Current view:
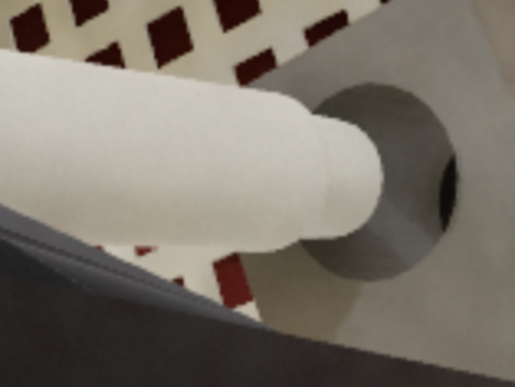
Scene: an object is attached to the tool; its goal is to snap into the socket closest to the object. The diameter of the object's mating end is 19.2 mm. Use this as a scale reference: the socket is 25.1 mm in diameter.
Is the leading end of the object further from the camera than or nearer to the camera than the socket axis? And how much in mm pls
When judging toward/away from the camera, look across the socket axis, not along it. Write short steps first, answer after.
Leading end at (331, 178), socket at (367, 181)
Gap along the axis ≈ 4.5 mm
Pushed straight in, it lands at (351, 181)
Its miss has a component of 16.6 px further from the camera
Scale that way ≈ 6.79 px/mm
Offset = 16.6 / 6.79 = 2.4 mm
Final answer: 2.4 mm further
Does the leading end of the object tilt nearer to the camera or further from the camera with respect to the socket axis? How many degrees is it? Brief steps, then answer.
Leading end at (331, 178)
50 mm back along its center line: (65, 151)
If it were straight, that would be at (71, 144)
The difference has a component of 4.9 px further from the camera
At about 7.07 px/mm, that's 4.9 / 7.07 = 0.7 mm
Its rear end leans asin(0.7 / 50) = 1° that way, so its leading end points nearer to the camera
Final answer: 1° nearer
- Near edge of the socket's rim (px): (457, 193)
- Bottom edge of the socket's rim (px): (355, 281)
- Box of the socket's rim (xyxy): [284, 82, 457, 282]
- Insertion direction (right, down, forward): [0.69, 0.11, 0.72]
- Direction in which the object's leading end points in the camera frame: [0.70, 0.09, 0.71]
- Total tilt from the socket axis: 1°
